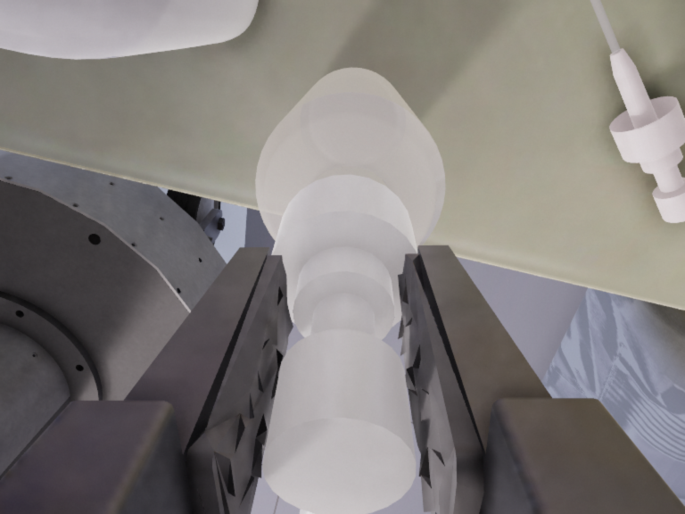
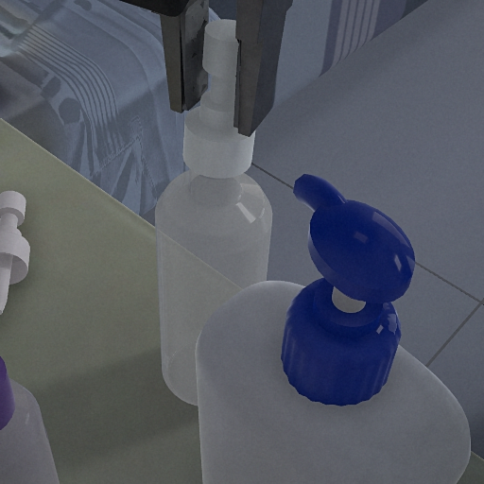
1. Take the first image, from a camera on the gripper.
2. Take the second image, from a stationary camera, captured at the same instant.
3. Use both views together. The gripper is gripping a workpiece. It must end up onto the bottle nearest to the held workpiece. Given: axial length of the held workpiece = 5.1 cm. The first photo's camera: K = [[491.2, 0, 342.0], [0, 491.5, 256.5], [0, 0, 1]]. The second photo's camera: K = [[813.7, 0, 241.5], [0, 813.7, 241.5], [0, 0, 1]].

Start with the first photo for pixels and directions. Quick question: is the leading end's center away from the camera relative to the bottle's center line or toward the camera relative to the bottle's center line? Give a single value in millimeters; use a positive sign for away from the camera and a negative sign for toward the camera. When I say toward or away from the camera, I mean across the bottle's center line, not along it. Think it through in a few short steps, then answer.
The first photo: leading end at (346, 235), bottle at (349, 208)
The second photo: leading end at (217, 158), bottle at (214, 188)
Let g be the gap along the axis, d the offset away from the first photo's camera, and s the offset to the right in the first photo
s ≈ -0.4 mm
In the first photo it looks 5.2 mm out along the axis: 0.31 g + 0.95 d + 0.01 s = 5.2
In the second photo it looks 10.9 mm out along the axis: 0.73 g + 0.59 d + 0.34 s = 10.9
Solving: g = 14.5 mm, d = 0.7 mm
=> 0.7

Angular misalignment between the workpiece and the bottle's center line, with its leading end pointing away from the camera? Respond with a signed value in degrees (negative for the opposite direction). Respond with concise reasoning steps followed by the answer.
Leading end at (346, 235)
50 mm back along its center line: (335, 477)
If it were straight, that would be at (336, 425)
The difference has a component of 56.8 px away from the camera
At about 7.51 px/mm, that's 56.8 / 7.51 = 7.6 mm
Its tail end leans asin(7.6 / 50) = 9° that way, so its leading end points toward the camera
=> -9
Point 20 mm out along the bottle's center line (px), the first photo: (347, 243)
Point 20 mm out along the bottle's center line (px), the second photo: (215, 148)
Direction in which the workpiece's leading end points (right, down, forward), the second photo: [-0.12, 0.77, 0.63]
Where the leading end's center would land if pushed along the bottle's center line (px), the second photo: (216, 188)
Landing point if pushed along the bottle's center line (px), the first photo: (347, 210)
